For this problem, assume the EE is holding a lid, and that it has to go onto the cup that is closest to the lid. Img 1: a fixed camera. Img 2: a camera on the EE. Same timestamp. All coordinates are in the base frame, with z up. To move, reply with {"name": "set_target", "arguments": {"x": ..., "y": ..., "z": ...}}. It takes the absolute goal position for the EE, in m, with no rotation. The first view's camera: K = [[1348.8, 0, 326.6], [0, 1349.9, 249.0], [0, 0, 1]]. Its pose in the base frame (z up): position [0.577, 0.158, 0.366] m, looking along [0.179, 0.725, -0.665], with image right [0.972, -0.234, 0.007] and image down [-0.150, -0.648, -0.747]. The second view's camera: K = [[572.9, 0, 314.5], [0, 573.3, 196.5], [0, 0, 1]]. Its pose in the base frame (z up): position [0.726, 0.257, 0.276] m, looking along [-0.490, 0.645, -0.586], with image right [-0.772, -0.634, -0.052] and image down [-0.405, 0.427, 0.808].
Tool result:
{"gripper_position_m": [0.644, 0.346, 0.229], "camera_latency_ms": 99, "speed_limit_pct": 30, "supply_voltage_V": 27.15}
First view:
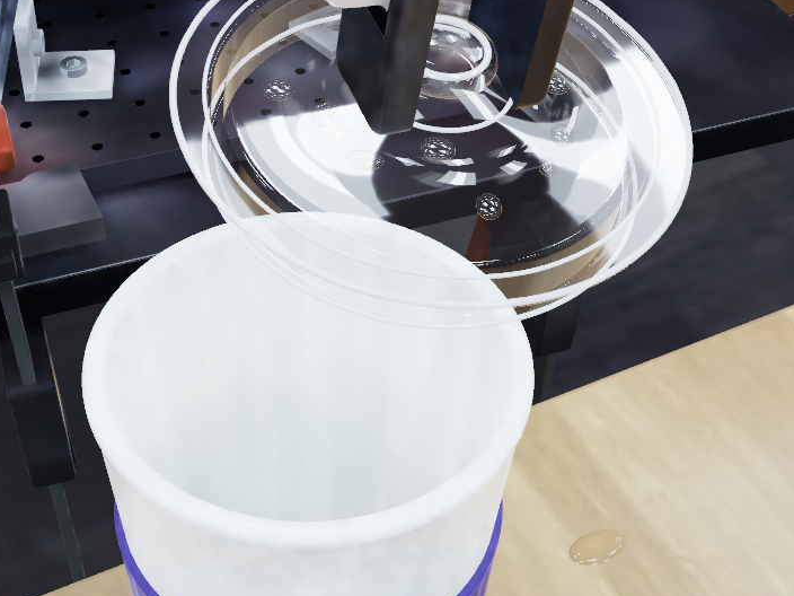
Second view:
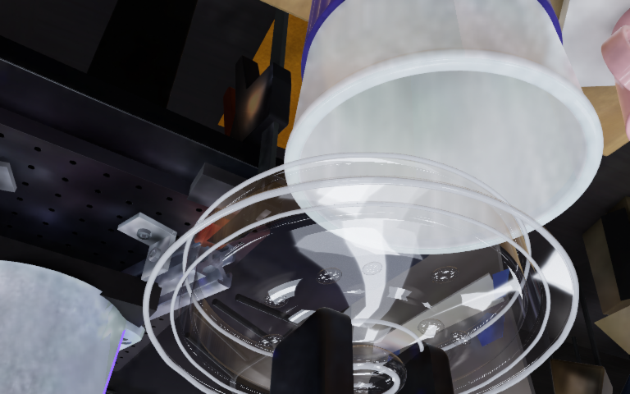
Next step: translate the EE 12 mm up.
{"name": "set_target", "arguments": {"x": 0.644, "y": 0.346, "z": 0.241}}
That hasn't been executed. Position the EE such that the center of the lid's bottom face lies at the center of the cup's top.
{"name": "set_target", "arguments": {"x": 0.620, "y": 0.337, "z": 0.190}}
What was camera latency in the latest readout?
99 ms
